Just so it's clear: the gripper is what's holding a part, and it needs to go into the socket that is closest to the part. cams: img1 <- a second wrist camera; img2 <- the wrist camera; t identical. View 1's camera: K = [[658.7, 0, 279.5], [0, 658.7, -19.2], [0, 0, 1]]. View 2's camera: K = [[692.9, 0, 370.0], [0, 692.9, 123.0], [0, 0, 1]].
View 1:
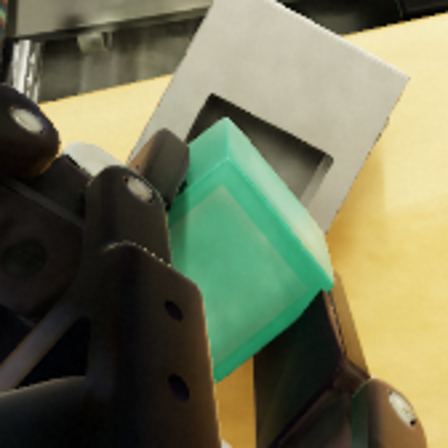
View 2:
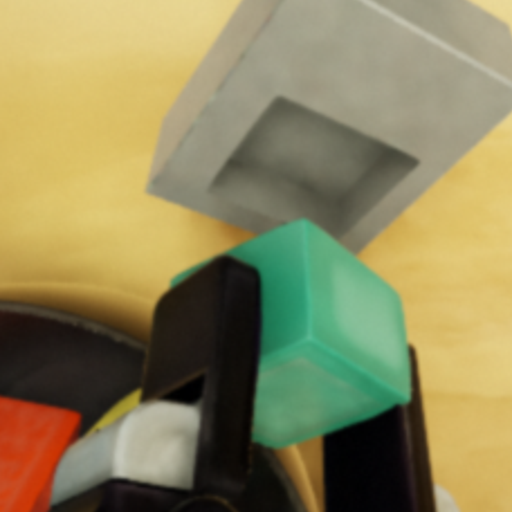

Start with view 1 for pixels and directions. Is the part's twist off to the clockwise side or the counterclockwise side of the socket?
clockwise

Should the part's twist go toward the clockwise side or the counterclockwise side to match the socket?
counterclockwise

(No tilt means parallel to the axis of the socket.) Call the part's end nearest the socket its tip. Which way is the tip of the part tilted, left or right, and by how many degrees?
Left, 2 degrees

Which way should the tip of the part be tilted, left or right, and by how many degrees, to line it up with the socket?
Right, 2 degrees

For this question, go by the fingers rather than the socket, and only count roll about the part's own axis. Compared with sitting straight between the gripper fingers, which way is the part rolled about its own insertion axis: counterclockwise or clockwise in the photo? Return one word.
clockwise

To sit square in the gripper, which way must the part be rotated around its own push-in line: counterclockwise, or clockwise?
It must be rotated counterclockwise, by 10 degrees.

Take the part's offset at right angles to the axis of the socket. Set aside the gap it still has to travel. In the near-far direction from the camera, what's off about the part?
It's too near the camera.

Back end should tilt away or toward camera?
toward

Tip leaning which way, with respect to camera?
Toward the camera.

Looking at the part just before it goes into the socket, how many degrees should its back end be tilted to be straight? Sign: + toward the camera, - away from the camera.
+3°

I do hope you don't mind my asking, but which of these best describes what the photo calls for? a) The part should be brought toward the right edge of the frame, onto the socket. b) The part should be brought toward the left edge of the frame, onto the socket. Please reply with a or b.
a
